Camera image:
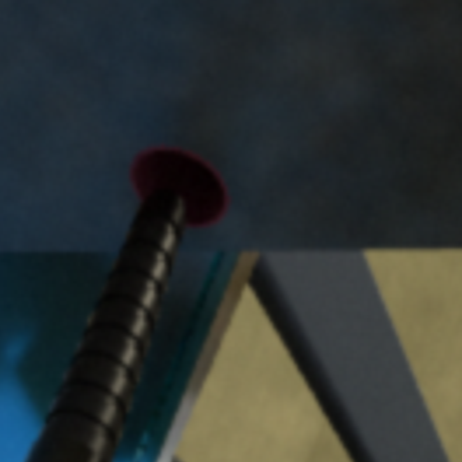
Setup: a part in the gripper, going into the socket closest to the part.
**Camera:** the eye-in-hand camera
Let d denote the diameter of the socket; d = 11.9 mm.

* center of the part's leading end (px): (165, 207)
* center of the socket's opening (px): (178, 189)
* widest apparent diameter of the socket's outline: 97 px
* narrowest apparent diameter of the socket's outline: 65 px
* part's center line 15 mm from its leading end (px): (126, 312)
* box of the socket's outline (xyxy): [134, 149, 224, 224]
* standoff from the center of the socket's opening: 1 mm
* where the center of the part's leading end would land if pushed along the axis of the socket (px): (169, 197)
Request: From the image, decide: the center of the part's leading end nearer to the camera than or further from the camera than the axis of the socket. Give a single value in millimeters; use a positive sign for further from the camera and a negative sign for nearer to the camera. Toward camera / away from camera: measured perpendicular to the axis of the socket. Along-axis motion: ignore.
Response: 2
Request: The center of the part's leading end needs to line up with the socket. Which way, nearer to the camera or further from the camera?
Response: nearer
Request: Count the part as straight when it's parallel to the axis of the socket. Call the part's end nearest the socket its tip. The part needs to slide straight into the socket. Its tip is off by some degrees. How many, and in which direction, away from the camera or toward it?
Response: 15 degrees, away from the camera.
